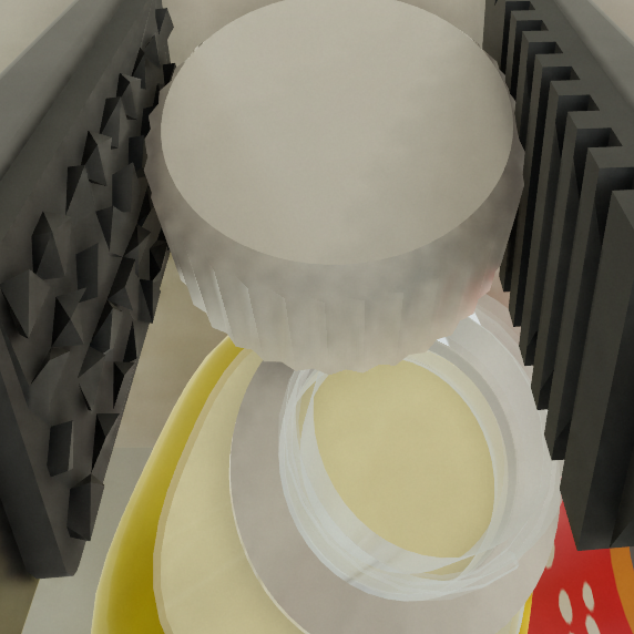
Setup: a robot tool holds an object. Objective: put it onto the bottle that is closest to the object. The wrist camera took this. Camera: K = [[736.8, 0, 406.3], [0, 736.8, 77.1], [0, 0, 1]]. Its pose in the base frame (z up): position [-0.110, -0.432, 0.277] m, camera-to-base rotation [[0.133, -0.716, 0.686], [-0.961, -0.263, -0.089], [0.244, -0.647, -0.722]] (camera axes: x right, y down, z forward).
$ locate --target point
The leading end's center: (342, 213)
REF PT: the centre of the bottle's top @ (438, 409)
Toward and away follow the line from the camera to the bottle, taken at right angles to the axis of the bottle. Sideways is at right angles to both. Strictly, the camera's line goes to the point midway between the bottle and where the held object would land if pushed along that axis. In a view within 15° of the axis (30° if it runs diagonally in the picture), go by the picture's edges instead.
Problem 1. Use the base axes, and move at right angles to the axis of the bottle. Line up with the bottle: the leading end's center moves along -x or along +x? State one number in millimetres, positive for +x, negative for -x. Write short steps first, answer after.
Move right ≈ 15.9 mm, along [-0.31, -0.95, 0.00]
Move farther from the camera ≈ -8.7 mm, along [0.95, -0.31, 0.00]
x: 15.9 × -0.31 + -8.7 × 0.95 = -13.2 mm
Answer: -13.2
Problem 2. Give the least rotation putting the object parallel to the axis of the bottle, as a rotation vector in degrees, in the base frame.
[11, 1, 0]
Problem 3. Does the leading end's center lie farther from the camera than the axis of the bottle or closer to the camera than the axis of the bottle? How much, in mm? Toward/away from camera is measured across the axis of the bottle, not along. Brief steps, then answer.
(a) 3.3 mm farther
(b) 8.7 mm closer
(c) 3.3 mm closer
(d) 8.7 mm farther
Leading end at (342, 213), bottle at (438, 409)
Gap along the axis ≈ 5.9 mm
Pushed straight on, it lands at (331, 244)
Its miss has a component of 87.5 px farther from the camera
Scale that way ≈ 10.02 px/mm
Offset = 87.5 / 10.02 = 8.7 mm
Answer: d
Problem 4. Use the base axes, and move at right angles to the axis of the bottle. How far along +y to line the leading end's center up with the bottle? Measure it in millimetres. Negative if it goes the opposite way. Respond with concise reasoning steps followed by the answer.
Move right ≈ 15.9 mm, along [-0.31, -0.95, 0.00]
Move farther from the camera ≈ -8.7 mm, along [0.95, -0.31, 0.00]
y: 15.9 × -0.95 + -8.7 × -0.31 = -12.4 mm
Answer: -12.4
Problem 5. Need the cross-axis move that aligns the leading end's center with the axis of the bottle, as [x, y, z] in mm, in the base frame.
[-13.2, -12.5, 0.0]
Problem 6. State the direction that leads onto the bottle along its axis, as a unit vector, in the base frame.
[0.00, 0.00, -1.00]
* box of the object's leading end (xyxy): [175, 91, 504, 377]
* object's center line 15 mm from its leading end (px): (340, 109)
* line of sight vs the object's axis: 32°
